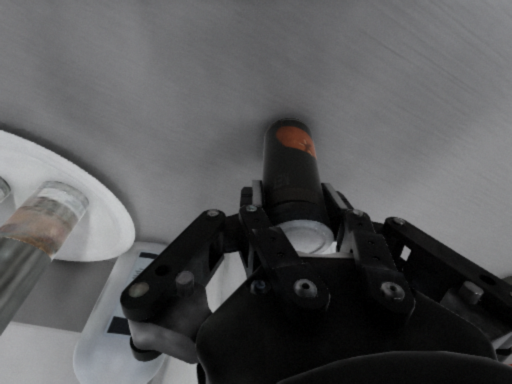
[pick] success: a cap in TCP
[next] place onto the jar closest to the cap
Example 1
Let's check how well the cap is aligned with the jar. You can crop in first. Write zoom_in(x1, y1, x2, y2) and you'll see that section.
zoom_in(230, 180, 350, 300)
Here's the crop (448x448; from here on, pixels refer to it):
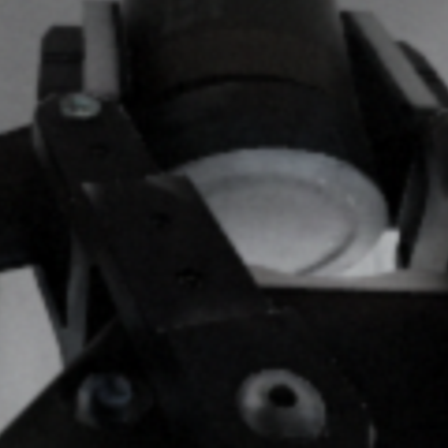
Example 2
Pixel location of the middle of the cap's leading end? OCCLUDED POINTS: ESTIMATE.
(239, 164)
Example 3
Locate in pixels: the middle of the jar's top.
(235, 157)
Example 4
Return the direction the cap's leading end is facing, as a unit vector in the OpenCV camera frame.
[-0.02, -0.73, 0.68]
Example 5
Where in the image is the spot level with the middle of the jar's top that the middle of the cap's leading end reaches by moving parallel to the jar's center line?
(238, 155)
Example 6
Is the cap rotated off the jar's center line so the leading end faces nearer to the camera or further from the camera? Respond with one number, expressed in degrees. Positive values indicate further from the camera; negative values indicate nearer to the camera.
-1
